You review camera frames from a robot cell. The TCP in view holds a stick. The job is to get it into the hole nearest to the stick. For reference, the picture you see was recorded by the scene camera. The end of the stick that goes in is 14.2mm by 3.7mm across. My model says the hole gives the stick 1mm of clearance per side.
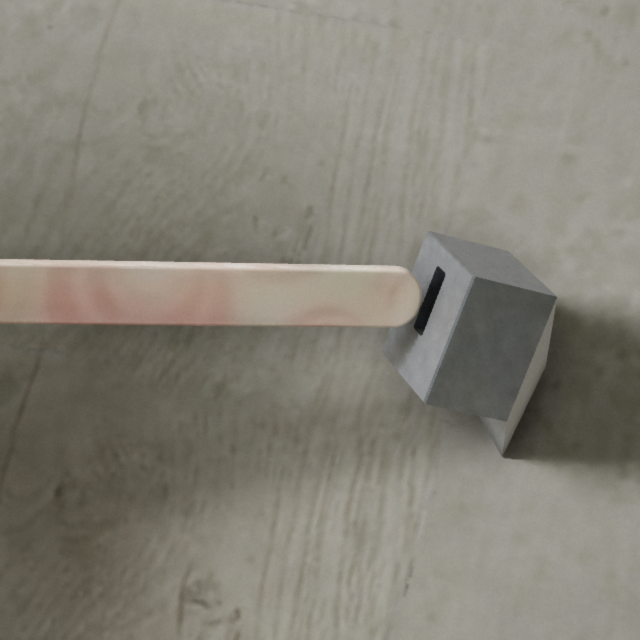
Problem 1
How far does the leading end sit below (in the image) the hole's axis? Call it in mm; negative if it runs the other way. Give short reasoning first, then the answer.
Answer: Leading end at [420, 297], hole at [429, 300]
Gap along the axis ≈ 2.7 mm
Pushed straight in, it lands at [430, 299]
Its miss has a component of 1.6 px toward the top of the picture
Scale that way ≈ 4.32 px/mm
Offset = 1.6 / 4.32 = 0.4 mm
=> -0.4

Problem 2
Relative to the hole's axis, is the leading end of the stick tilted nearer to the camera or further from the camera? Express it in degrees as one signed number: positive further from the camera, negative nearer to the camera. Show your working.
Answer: If it were straight, the stick would be seen about 63° from end-on
It's seen about 74° from end-on
Its back end leans 74 - 63 = 11° further from the camera, so its leading end points nearer to the camera
=> -11

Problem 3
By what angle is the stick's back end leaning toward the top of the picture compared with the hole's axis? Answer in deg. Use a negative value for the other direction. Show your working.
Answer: Leading end at [420, 297]
50 mm back along its center line: [207, 294]
If it were straight, that would be at [223, 250]
The difference has a component of 47.3 px toward the bottom of the picture
At about 4.47 px/mm, that's 47.3 / 4.47 = 10.6 mm
Its back end leans asin(10.6 / 50) = 12° that way, so its leading end points toward the top of the picture
=> -12

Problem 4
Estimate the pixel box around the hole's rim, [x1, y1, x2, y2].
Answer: [413, 264, 446, 337]

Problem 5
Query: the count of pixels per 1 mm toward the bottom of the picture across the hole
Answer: 4.3

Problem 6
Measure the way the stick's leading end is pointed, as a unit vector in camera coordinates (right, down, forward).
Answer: [0.97, 0.01, 0.24]

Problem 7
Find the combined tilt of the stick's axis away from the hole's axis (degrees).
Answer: 16 degrees

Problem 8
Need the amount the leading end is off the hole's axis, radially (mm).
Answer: 0.4 mm
